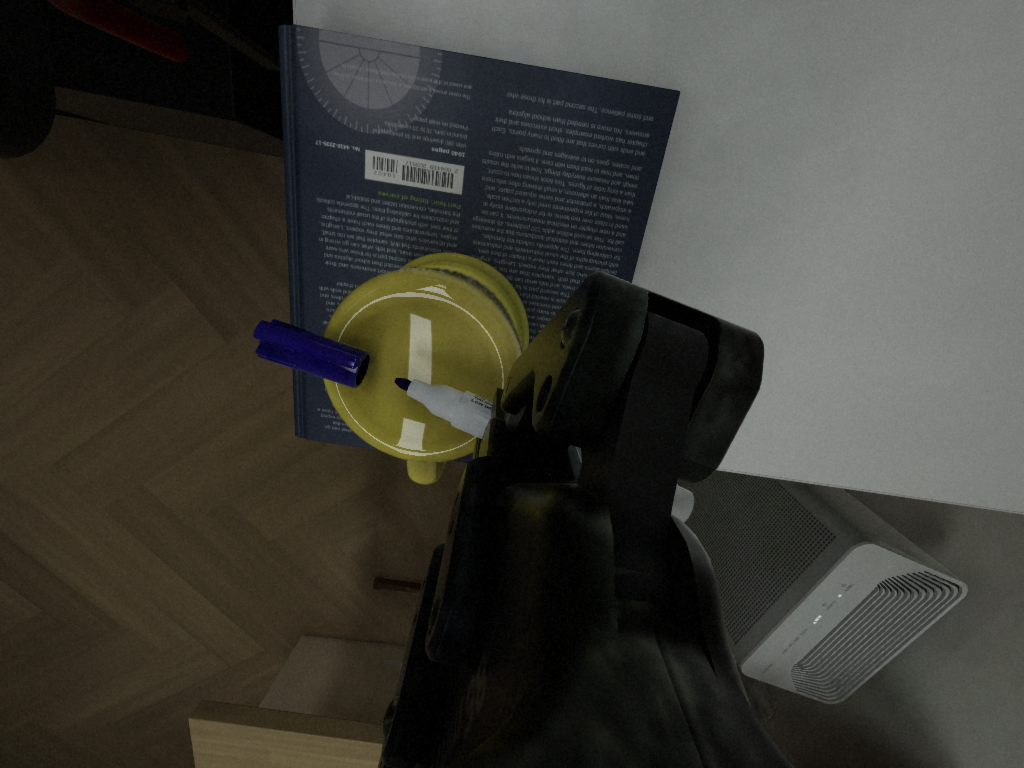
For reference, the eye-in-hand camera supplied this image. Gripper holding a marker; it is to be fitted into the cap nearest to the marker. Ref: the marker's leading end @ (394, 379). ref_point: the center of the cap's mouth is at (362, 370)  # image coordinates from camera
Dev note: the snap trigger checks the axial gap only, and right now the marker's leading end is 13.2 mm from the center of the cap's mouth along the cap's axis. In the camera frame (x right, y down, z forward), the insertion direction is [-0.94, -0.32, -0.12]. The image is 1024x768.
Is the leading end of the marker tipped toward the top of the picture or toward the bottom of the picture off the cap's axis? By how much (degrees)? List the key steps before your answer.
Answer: Leading end at (394, 379)
50 mm back along its center line: (509, 430)
If it were straight, that would be at (512, 418)
The difference has a component of 11.4 px toward the bottom of the picture
At about 2.51 px/mm, that's 11.4 / 2.51 = 4.5 mm
Its back end leans asin(4.5 / 50) = 5° that way, so its leading end points toward the top of the picture
=> Up, 5°

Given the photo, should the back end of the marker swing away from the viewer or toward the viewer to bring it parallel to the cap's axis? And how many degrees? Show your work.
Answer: If it were straight, the marker would be seen about 81° from end-on
It's seen about 70° from end-on
Its back end leans 81 - 70 = 11° toward the viewer, so its leading end points away from the viewer
=> Away, 11°

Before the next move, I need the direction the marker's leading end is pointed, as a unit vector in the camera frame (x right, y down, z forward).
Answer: [-0.92, -0.39, 0.08]

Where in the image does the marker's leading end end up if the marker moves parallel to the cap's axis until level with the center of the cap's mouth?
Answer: (362, 368)

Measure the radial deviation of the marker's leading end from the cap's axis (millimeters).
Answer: 1.7 mm
